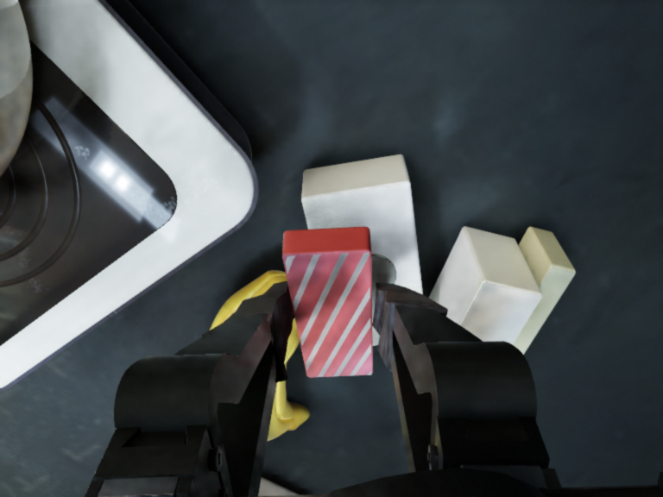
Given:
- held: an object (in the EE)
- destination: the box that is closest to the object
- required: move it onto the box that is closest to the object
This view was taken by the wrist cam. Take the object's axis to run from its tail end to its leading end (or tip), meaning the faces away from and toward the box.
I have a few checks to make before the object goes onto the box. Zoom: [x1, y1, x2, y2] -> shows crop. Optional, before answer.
[160, 130, 450, 420]
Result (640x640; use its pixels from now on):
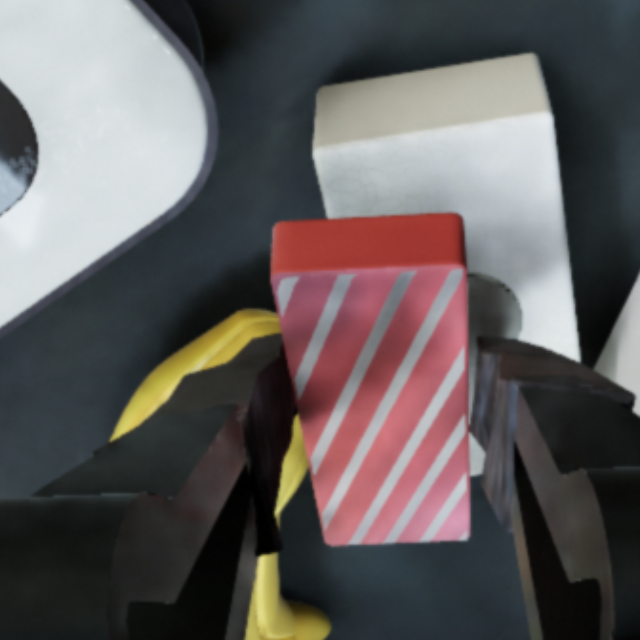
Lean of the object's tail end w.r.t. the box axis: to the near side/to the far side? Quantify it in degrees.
far side, 17.3°
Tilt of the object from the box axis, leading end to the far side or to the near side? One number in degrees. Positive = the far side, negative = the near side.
-17.3
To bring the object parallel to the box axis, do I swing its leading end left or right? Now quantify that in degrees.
left, 0.5°
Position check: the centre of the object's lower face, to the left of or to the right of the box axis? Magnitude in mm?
left, 13.1 mm
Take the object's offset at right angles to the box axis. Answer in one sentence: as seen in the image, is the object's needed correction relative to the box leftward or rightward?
Its needed correction is rightward.
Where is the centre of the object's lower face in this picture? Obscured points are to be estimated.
(383, 376)
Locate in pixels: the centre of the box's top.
(464, 324)
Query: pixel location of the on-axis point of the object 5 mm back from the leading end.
(384, 404)
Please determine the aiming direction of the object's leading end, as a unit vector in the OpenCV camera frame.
[-0.02, -0.78, 0.63]
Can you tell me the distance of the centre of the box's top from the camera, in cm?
20.6 cm
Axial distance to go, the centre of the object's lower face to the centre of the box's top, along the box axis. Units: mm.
12.5 mm
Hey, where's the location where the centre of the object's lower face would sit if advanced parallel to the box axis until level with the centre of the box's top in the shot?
(383, 326)
